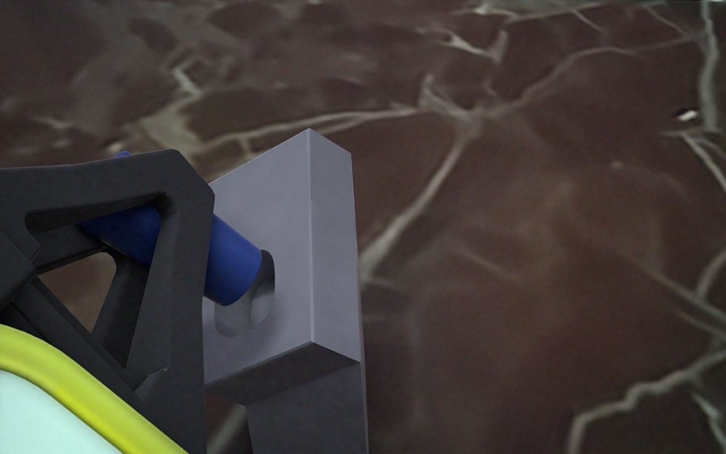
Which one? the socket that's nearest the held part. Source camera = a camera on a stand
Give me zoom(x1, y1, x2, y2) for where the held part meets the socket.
zoom(90, 80, 460, 450)
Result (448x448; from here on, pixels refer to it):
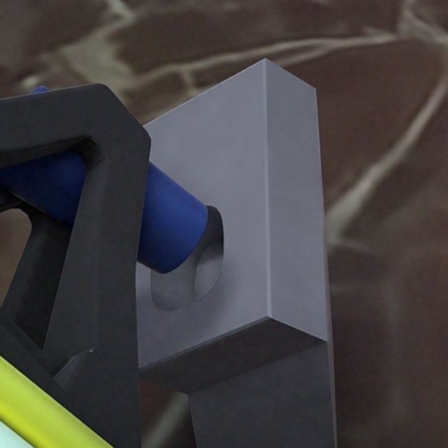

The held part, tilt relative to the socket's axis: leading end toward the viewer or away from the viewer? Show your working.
If it were straight, the held part would be seen about 53° from end-on
It's seen about 65° from end-on
Its rear end leans 65 - 53 = 12° away from the viewer, so its leading end points toward the viewer
Answer: Toward

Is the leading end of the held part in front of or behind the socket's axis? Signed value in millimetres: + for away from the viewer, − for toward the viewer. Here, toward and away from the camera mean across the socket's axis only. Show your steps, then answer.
Leading end at (181, 238), socket at (186, 258)
Gap along the axis ≈ 14.0 mm
Pushed straight in, it lands at (232, 261)
Its miss has a component of 43.3 px toward the viewer
Scale that way ≈ 3.12 px/mm
Offset = 43.3 / 3.12 = 13.9 mm
Answer: -13.9

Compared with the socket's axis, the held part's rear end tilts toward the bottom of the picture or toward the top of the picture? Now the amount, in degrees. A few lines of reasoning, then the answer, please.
Leading end at (181, 238)
20 mm back along its center line: (97, 185)
If it were straight, that would be at (101, 201)
The difference has a component of 14.3 px toward the top of the picture
At about 5.5 px/mm, that's 14.3 / 5.5 = 2.6 mm
Its rear end leans asin(2.6 / 20) = 7° that way, so its leading end points toward the bottom of the picture
Answer: Up, 7°
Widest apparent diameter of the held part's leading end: 84 px
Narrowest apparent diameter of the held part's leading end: 35 px
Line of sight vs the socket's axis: 52°
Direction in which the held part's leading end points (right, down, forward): [0.71, 0.51, 0.48]
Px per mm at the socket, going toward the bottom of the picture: 4.9
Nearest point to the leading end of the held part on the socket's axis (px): (135, 235)
